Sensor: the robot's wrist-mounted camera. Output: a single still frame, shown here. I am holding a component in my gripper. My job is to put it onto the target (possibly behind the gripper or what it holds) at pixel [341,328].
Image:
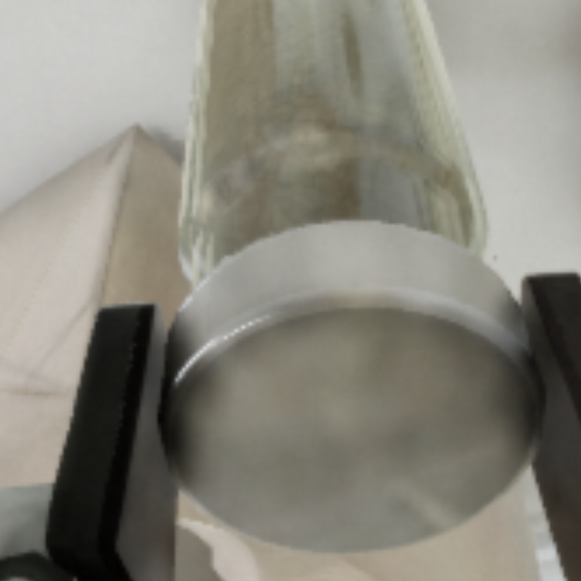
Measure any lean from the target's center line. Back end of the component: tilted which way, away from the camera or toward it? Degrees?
Toward the camera, 9°
